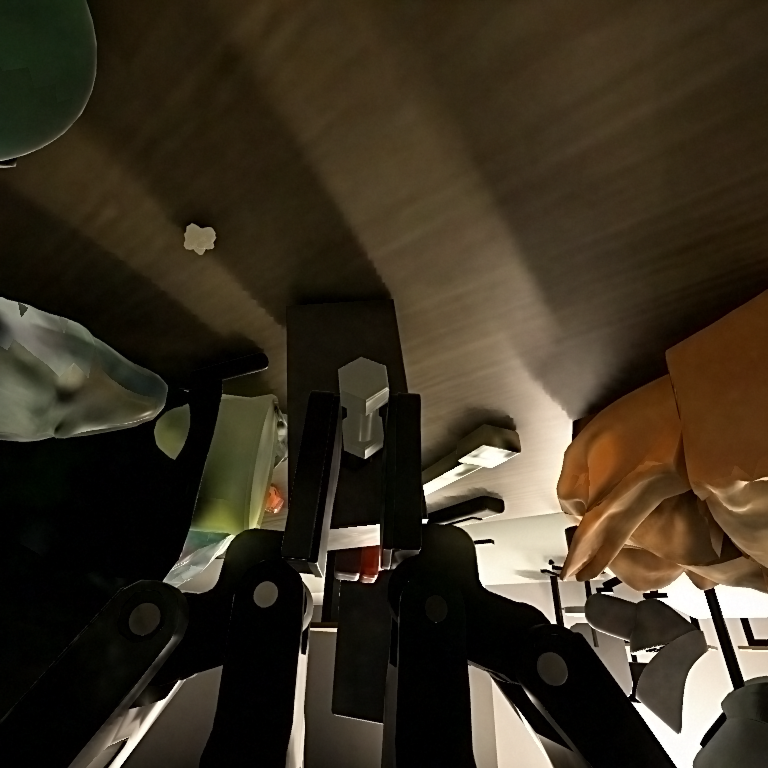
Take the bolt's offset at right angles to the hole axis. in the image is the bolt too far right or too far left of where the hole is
too far right
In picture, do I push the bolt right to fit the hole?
No
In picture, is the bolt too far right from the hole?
Yes
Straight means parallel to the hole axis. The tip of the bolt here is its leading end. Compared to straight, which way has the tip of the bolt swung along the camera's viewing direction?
Toward the camera
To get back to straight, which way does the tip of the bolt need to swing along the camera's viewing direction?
Away from the camera
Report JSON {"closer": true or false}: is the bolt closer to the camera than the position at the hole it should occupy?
{"closer": true}
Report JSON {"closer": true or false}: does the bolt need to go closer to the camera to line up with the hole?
{"closer": false}
